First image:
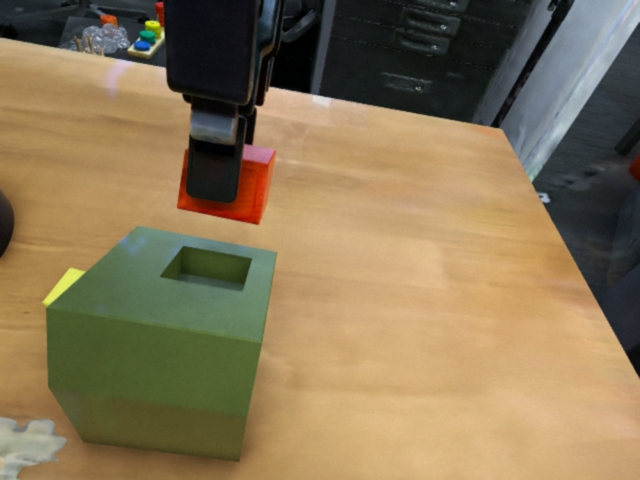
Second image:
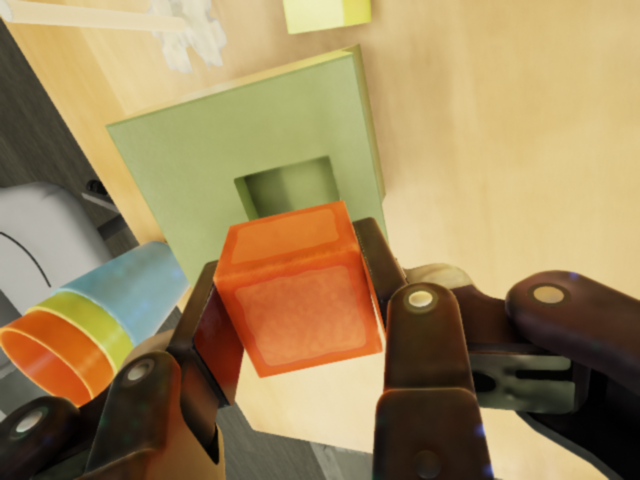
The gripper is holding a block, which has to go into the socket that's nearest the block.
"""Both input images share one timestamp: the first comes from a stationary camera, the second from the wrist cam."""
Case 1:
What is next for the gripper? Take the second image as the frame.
Shift the block 2.3 mm to the left and 2.9 mm toward the viewer. Then guide it straight in.
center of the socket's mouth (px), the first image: (210, 266)
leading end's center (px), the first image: (226, 205)
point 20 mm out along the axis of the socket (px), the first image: (214, 231)
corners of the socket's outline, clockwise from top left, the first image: (182, 245), (252, 258), (242, 291), (159, 277)
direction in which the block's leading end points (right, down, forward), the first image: [-0.22, 0.91, 0.35]
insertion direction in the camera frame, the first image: [-0.22, 0.91, 0.36]
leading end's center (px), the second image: (301, 261)
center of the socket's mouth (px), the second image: (294, 210)
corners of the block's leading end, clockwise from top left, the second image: (228, 225), (343, 196), (365, 292), (265, 315)
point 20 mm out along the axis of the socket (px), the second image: (294, 233)
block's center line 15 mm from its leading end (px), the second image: (302, 288)
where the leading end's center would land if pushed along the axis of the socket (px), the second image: (300, 217)
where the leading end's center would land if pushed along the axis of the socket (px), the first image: (217, 266)
